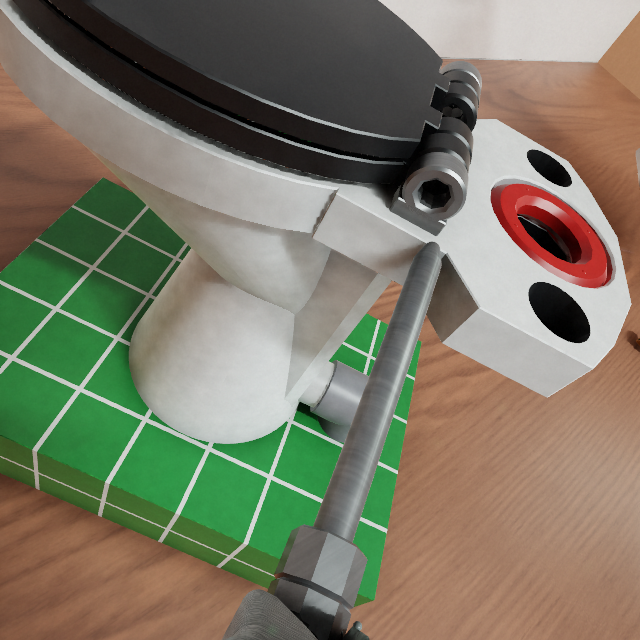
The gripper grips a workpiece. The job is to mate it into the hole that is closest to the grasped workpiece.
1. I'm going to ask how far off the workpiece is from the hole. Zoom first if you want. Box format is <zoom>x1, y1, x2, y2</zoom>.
<zoom>270, 60, 580, 370</zoom>
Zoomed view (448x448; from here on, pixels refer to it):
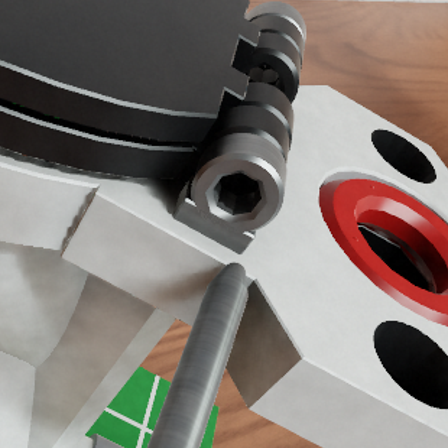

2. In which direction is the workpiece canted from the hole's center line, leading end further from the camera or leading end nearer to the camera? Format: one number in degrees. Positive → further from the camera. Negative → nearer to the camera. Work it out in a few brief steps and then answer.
If it were straight, the workpiece would be seen about 37° from end-on
It's seen about 42° from end-on
Its back end leans 42 - 37 = 5° further from the camera, so its leading end points nearer to the camera
=> -5

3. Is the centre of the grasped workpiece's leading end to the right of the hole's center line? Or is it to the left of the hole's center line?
right

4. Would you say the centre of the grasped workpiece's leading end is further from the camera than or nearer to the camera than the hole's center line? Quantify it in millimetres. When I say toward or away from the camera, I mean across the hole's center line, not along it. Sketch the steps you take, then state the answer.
Leading end at (236, 266), hole at (259, 87)
Gap along the axis ≈ 38.3 mm
Pushed straight in, it lands at (261, 140)
Its miss has a component of 52.9 px further from the camera
Scale that way ≈ 5.39 px/mm
Offset = 52.9 / 5.39 = 9.8 mm
=> 9.8 mm further

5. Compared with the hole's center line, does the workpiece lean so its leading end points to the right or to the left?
right

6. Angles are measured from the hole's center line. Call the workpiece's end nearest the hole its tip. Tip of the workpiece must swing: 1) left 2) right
1
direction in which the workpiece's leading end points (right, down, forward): [0.35, -0.73, 0.58]
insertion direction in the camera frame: [0.27, -0.70, 0.66]
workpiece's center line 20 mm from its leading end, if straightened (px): (218, 358)
